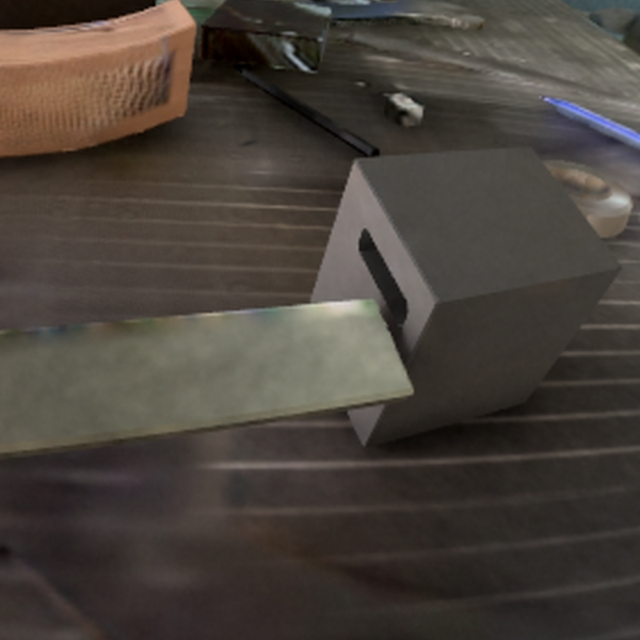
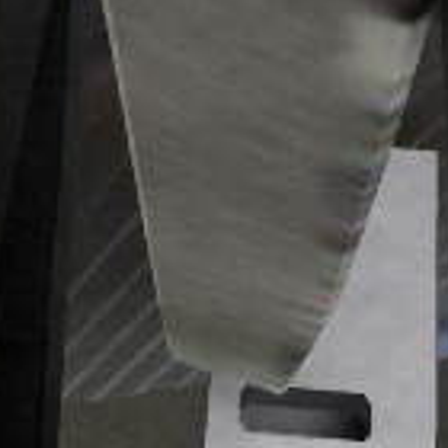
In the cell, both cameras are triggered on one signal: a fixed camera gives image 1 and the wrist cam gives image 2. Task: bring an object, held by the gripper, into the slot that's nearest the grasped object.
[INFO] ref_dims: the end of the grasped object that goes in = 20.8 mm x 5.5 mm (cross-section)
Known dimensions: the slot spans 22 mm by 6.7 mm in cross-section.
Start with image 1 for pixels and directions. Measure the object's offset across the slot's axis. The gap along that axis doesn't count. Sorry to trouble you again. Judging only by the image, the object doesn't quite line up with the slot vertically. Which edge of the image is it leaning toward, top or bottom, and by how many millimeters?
Bottom, 14.3 mm
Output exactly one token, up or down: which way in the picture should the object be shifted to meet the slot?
up
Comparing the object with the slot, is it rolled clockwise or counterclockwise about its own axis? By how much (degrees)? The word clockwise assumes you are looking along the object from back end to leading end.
11.5° clockwise
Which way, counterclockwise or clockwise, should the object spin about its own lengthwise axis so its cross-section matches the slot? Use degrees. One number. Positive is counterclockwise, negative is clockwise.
11.5
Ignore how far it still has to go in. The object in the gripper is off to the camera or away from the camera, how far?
To the camera, 2.3 mm.
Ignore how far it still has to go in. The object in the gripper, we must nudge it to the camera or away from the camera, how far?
Away from the camera, 2.3 mm.
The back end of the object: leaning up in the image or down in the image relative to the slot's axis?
up
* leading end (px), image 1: (394, 348)
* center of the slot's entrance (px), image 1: (382, 276)
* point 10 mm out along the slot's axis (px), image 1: (335, 283)
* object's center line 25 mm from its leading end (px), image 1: (272, 367)
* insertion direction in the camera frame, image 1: [0.86, -0.14, 0.49]
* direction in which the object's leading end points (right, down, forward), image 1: [0.85, -0.09, 0.52]
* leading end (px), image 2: (229, 360)
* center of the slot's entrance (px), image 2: (305, 412)
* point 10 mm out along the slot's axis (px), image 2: (306, 402)
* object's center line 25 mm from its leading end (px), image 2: (229, 343)
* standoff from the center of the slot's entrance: 1.4 mm
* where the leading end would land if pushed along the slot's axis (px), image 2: (229, 362)
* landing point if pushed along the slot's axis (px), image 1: (401, 347)
